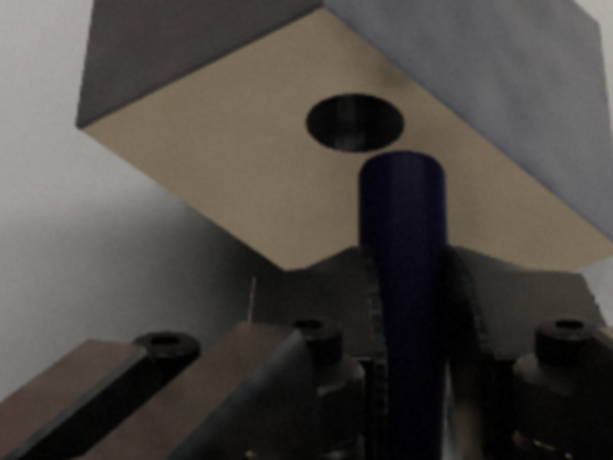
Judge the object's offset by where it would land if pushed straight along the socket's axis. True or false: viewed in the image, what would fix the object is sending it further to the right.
False
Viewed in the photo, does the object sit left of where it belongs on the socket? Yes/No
No
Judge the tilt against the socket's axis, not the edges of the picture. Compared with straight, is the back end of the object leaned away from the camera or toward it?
Away from the camera
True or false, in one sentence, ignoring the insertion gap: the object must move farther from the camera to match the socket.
True, it must move farther from the camera.
